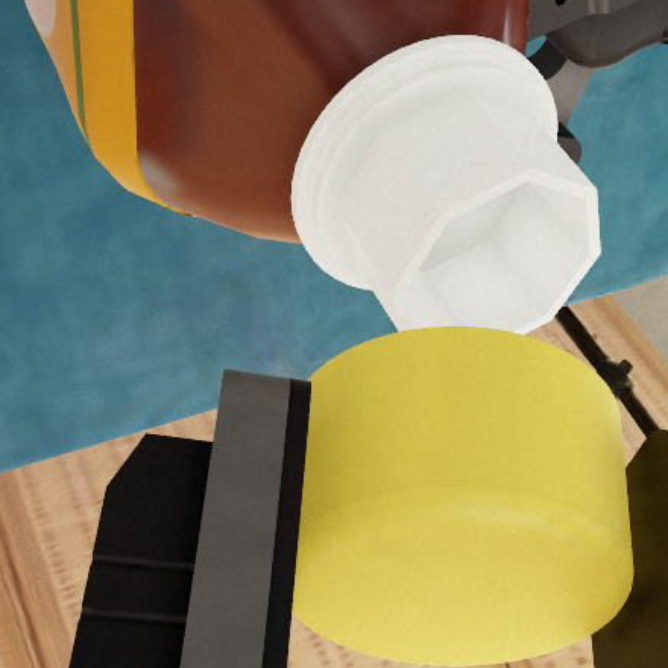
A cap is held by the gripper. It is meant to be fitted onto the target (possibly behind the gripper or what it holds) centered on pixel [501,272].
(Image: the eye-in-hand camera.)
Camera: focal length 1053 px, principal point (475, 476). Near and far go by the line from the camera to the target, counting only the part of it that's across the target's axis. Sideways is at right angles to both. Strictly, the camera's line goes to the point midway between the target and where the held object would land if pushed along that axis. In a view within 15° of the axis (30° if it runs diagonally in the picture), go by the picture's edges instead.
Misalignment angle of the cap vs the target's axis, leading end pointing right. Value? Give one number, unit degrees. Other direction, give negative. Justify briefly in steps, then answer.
Leading end at (456, 434)
10 mm back along its center line: (455, 525)
If it were straight, that would be at (506, 514)
The difference has a component of 47.4 px left
At about 11.14 px/mm, that's 47.4 / 11.14 = 4.3 mm
Its back end leans asin(4.3 / 10) = 25° that way, so its leading end points right
Answer: 25
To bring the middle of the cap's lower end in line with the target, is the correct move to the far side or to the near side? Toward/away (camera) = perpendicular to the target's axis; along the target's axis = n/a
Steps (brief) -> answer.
Leading end at (456, 434), target at (501, 272)
Gap along the axis ≈ 16.7 mm
Pushed straight on, it lands at (381, 317)
Its miss has a component of 32.3 px to the near side
Scale that way ≈ 6.09 px/mm
Offset = 32.3 / 6.09 = 5.3 mm
Answer: Far side
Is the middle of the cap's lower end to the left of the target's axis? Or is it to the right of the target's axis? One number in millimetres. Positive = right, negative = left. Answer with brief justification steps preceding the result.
Leading end at (456, 434), target at (501, 272)
Gap along the axis ≈ 16.7 mm
Pushed straight on, it lands at (381, 317)
Its miss has a component of 123.9 px left
Scale that way ≈ 9.65 px/mm
Offset = 123.9 / 9.65 = 12.8 mm
Answer: -12.8
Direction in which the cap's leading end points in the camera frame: [-0.01, -0.84, 0.55]
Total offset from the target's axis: 13.9 mm
